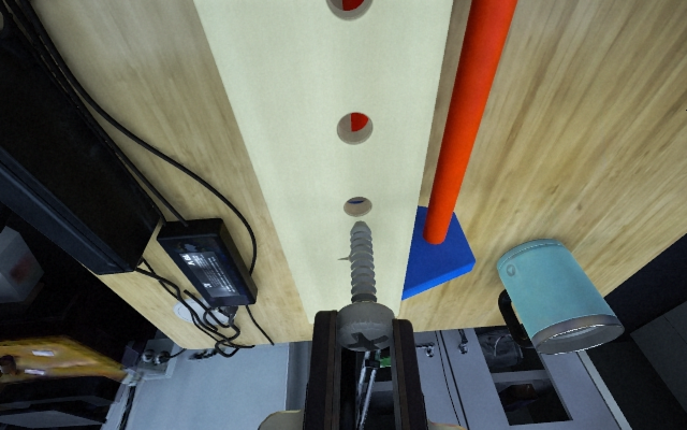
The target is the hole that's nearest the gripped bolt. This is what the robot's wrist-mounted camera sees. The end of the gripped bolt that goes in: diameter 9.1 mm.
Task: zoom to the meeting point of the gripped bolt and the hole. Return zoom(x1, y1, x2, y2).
zoom(290, 180, 420, 310)
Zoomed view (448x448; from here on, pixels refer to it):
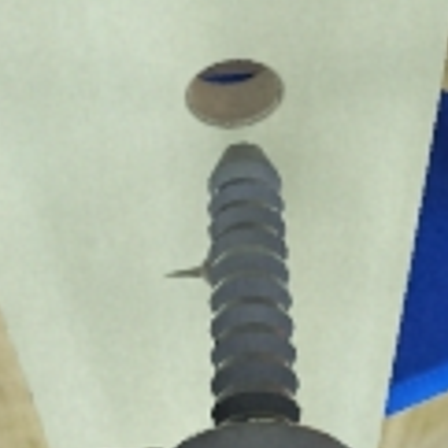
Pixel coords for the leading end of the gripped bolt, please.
(243, 157)
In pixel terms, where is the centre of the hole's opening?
(234, 95)
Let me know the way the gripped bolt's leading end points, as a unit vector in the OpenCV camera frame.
[0.00, -0.70, 0.71]
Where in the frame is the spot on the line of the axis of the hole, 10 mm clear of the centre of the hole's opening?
(242, 151)
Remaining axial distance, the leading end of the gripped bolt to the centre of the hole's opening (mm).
11 mm
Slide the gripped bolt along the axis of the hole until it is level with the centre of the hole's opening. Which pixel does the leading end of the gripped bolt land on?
(234, 93)
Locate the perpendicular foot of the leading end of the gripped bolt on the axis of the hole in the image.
(243, 159)
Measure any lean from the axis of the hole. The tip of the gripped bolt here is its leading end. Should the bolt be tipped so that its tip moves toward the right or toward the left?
Its tip should move toward the left.
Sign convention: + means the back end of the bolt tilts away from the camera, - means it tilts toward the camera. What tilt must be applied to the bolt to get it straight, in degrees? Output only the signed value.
+3
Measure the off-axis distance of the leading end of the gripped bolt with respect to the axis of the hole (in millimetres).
0
